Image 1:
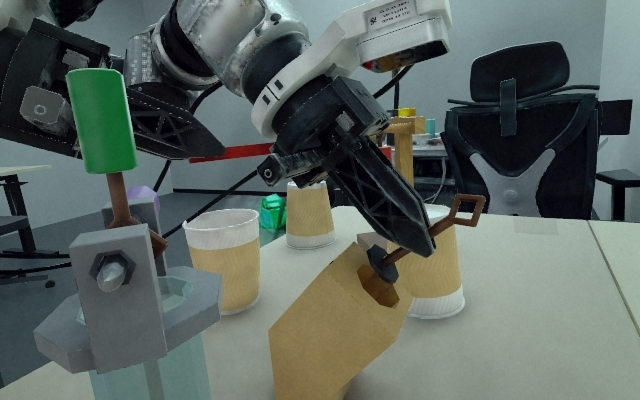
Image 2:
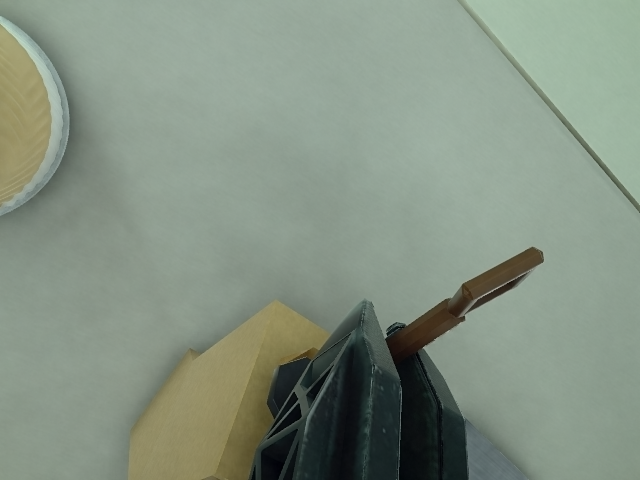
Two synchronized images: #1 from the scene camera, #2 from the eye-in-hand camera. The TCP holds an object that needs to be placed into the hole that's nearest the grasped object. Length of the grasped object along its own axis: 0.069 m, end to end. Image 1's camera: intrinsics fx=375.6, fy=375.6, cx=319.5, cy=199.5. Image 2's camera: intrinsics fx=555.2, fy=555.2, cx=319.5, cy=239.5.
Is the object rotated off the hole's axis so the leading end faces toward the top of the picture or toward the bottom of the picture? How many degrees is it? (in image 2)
down, 7 degrees
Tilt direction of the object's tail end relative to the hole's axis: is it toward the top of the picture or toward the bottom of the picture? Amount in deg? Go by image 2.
up, 7 degrees
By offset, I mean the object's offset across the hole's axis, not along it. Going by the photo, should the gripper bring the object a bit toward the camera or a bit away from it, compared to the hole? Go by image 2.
A bit away from the camera, 9.5 mm.
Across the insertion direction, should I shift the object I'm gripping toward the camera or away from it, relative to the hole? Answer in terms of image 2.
I should shift it away from the camera.
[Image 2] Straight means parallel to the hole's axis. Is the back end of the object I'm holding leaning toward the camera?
No.
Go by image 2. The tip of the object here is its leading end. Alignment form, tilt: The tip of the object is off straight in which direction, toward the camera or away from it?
The tip is off straight by 8° toward the camera.
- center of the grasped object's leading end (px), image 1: (381, 265)
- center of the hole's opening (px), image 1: (378, 285)
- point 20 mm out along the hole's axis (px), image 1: (401, 263)
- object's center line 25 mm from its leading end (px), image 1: (415, 242)
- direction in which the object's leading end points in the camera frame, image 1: [-0.69, 0.57, 0.45]
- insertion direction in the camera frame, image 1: [-0.57, 0.71, 0.41]
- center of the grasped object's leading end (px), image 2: (308, 408)
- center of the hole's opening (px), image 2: (318, 404)
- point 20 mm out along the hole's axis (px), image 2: (365, 383)
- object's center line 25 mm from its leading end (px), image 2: (376, 363)
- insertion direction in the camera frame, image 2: [-0.57, 0.46, 0.68]
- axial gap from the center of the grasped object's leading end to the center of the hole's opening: 7.6 mm
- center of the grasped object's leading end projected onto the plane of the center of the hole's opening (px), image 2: (292, 416)
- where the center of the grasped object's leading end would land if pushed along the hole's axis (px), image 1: (372, 273)
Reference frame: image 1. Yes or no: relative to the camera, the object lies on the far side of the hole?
Yes
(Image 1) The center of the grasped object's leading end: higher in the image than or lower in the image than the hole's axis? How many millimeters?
higher, 7.3 mm
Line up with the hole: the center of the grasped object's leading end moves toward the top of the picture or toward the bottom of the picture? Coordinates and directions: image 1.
down
